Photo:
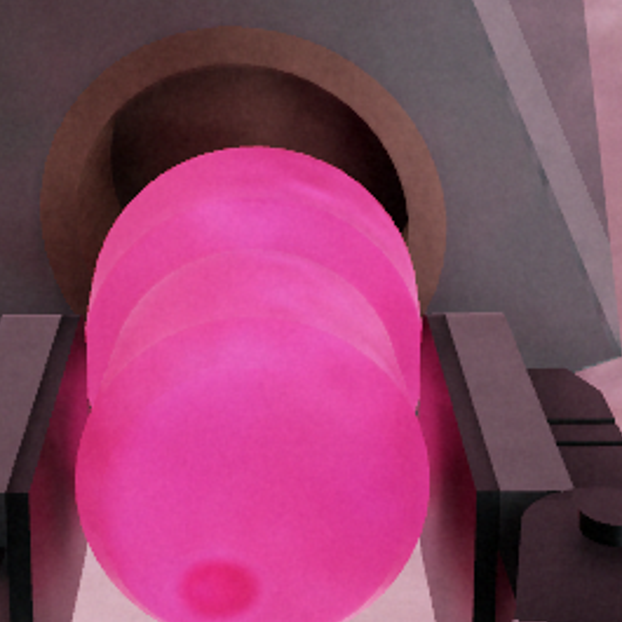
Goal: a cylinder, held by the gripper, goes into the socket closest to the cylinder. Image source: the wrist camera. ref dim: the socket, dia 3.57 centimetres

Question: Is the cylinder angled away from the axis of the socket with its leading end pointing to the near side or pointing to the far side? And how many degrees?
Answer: far side, 6.8°
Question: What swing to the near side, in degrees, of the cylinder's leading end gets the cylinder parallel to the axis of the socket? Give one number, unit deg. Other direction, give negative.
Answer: +6.8
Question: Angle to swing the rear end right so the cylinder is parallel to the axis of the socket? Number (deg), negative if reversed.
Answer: -6.0
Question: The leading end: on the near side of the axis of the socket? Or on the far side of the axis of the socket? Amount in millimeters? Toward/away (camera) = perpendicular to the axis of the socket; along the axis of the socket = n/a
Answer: far side, 3.4 mm
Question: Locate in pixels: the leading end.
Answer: [254, 295]
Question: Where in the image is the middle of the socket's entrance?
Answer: [240, 224]
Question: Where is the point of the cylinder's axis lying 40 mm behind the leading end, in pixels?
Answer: [252, 465]
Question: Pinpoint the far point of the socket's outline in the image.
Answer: [190, 364]
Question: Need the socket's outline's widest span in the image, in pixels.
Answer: 336 px
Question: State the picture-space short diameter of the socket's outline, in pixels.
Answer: 306 px
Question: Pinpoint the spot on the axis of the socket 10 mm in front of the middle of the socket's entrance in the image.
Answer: [225, 261]
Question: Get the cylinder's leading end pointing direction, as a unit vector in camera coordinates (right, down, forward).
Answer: [0.00, -0.24, 0.97]
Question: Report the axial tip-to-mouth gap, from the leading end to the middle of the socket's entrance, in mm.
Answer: 8.2 mm
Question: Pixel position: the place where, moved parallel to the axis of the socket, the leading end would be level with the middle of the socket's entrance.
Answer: [265, 264]
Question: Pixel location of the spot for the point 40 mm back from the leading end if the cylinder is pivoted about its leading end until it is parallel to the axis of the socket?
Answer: [186, 497]
